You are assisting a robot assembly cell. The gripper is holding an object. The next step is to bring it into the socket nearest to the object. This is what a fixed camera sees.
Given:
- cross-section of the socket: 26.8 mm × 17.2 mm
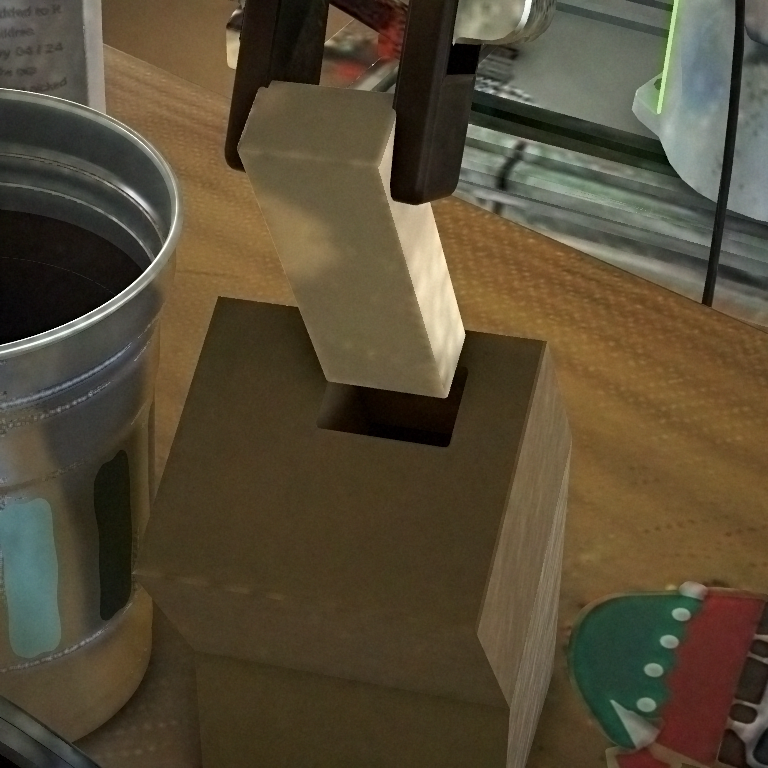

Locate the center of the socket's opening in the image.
[392, 397]

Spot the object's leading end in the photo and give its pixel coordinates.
[396, 358]

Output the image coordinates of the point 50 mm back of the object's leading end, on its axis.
[347, 209]

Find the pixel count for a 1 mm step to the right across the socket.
5.2

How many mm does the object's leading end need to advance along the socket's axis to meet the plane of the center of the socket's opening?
4 mm

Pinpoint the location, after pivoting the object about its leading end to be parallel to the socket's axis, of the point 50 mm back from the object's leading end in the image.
[342, 226]

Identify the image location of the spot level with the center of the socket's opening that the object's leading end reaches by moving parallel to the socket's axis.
[399, 366]

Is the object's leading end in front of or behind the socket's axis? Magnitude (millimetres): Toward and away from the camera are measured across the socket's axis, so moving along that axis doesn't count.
behind, 6 mm

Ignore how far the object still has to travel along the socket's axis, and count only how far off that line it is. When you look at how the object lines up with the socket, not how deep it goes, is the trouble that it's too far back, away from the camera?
Yes

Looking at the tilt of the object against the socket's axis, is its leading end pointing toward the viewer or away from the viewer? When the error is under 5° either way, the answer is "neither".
neither

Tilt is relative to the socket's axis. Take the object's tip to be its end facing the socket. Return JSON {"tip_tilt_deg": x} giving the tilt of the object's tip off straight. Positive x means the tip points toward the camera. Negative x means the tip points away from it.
{"tip_tilt_deg": 3}

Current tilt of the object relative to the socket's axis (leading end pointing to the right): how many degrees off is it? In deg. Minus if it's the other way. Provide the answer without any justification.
-2

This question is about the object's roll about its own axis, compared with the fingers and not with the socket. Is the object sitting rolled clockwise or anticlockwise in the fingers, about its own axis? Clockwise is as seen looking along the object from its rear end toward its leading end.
anticlockwise

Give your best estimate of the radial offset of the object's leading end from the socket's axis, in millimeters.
7 mm
